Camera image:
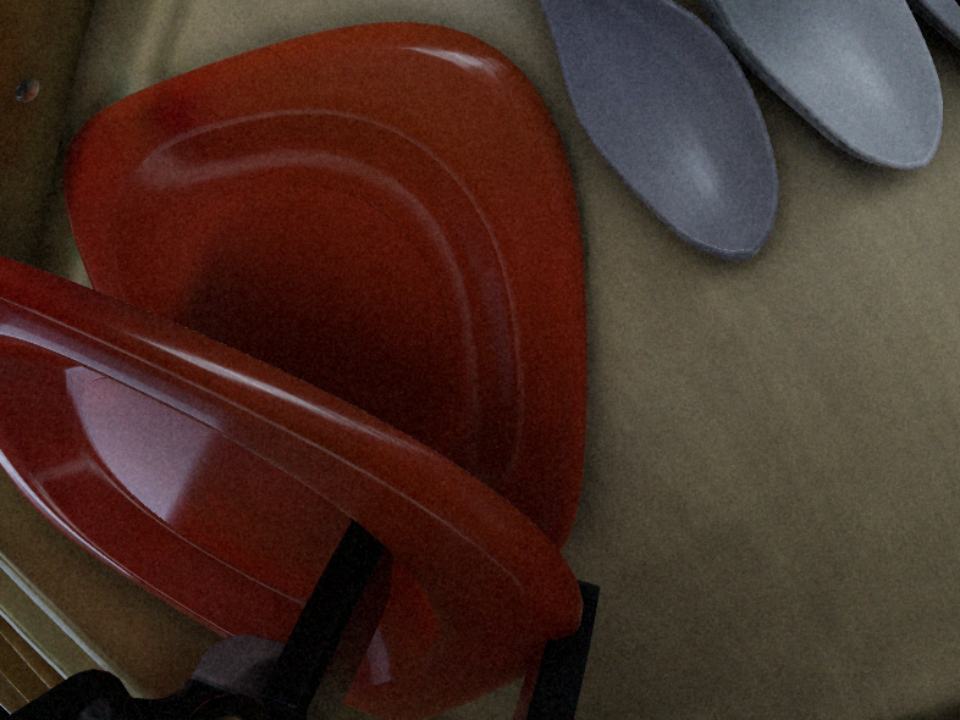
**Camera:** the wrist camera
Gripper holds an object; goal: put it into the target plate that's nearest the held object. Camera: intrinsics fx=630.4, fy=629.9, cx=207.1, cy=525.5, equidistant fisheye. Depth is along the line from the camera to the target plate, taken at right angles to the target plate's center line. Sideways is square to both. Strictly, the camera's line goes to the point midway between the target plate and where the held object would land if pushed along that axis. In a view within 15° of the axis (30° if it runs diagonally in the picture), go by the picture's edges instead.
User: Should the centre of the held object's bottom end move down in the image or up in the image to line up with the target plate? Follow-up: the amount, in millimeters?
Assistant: Up, 16 mm
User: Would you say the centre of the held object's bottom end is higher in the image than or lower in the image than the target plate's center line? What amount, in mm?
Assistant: Lower, 16 mm
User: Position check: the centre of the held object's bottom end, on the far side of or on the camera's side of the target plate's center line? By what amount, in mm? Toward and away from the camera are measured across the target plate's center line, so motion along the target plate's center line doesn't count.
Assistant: Far side, 7 mm
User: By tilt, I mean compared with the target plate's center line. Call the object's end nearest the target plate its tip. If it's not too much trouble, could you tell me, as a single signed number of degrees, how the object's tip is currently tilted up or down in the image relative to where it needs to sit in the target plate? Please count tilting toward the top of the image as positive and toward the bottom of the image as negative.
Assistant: +10°
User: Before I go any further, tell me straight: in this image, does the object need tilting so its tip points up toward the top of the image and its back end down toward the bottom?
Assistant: No
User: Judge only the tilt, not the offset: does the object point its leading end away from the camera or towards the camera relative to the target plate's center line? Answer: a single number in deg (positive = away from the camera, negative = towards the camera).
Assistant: -11
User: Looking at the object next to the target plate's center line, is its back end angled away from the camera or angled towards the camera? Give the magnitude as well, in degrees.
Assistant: Away, 11°
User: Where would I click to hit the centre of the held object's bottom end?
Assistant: (218, 497)
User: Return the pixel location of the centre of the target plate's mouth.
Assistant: (291, 345)
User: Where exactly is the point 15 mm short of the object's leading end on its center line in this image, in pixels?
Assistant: (184, 547)
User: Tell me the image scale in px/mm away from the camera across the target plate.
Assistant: 2.6
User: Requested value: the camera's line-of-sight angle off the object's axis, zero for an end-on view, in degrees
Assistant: 70°
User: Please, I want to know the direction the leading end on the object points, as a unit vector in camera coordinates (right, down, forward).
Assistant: [0.54, -0.79, 0.31]
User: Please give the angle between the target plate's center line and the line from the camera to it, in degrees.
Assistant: 43°
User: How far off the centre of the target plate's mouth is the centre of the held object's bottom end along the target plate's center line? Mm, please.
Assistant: 47 mm
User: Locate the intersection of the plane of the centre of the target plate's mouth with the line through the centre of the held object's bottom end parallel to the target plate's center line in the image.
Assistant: (318, 398)
